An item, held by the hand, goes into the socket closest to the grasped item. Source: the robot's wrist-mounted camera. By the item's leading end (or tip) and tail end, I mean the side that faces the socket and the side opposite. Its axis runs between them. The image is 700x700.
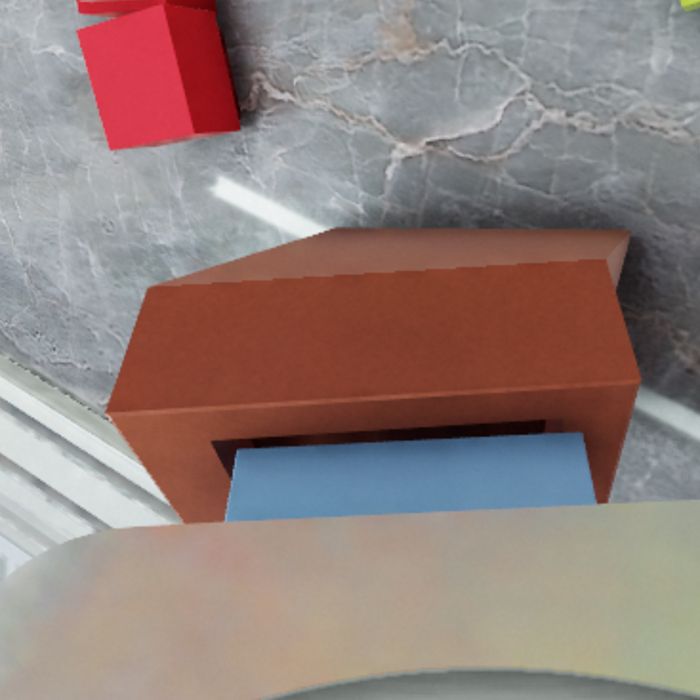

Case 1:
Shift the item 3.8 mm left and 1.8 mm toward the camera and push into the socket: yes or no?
Yes. It's already straight, so go ahead.
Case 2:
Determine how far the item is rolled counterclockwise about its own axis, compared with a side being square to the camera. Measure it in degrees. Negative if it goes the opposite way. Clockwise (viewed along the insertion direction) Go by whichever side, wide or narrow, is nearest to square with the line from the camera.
2
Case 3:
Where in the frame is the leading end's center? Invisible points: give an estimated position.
(414, 482)
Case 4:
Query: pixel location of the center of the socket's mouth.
(395, 475)
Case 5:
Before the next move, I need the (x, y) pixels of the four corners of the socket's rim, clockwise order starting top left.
(209, 440), (564, 418), (551, 504), (254, 523)
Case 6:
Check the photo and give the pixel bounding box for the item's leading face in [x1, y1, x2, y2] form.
[236, 431, 582, 525]
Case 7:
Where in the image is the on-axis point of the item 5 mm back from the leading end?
(415, 504)
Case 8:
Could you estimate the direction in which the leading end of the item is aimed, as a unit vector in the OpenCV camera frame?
[-0.05, -0.76, 0.64]
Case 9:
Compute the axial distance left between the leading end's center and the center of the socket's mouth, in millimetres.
0.5 mm
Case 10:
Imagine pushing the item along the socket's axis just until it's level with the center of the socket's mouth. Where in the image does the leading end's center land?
(414, 479)
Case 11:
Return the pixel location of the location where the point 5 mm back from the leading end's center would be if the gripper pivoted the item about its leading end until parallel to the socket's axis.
(415, 504)
